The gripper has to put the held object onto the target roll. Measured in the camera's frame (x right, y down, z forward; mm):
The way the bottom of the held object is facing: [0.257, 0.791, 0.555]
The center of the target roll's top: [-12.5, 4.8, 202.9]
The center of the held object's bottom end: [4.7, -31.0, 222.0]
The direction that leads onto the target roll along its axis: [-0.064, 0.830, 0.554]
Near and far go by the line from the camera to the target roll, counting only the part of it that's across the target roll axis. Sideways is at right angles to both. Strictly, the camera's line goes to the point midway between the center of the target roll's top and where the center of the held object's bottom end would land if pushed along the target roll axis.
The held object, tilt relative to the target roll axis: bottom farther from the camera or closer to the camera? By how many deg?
farther, 2°
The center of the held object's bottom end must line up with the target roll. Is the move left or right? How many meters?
left, 0.015 m
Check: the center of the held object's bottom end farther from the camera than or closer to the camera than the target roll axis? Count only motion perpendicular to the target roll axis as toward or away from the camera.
farther
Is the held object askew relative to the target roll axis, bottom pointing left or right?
right
